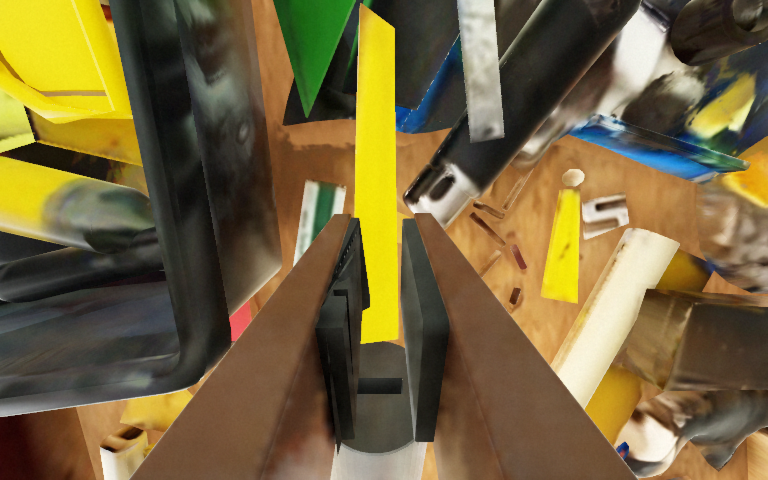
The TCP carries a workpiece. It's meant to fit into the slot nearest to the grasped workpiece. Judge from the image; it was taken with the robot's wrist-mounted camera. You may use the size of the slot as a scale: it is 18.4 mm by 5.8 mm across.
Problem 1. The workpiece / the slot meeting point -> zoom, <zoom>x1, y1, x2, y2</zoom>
<zoom>230, 170, 540, 480</zoom>
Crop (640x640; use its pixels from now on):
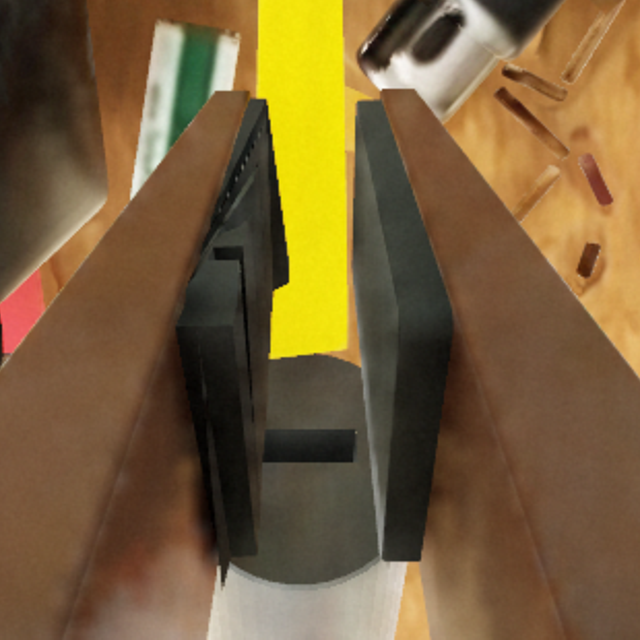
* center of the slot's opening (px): (302, 445)
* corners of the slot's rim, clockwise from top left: (249, 429), (355, 429), (358, 462), (245, 462)
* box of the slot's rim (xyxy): [245, 429, 358, 462]
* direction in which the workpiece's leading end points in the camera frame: [-0.02, 0.90, 0.43]
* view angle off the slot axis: 34°
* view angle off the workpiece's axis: 43°
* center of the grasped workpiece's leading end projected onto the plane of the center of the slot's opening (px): (300, 421)

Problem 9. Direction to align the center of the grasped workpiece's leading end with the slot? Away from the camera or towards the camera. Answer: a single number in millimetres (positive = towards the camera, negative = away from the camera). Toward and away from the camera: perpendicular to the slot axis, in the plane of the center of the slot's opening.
4.3

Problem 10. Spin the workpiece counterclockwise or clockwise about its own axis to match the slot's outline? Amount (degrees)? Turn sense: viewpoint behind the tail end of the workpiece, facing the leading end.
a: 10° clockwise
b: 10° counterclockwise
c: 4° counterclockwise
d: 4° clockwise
a

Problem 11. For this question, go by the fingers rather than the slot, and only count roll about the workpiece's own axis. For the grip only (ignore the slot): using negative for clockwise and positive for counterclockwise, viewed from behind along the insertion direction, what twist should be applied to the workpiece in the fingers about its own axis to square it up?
-10°

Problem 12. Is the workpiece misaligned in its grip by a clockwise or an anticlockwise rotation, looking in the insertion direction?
Anticlockwise
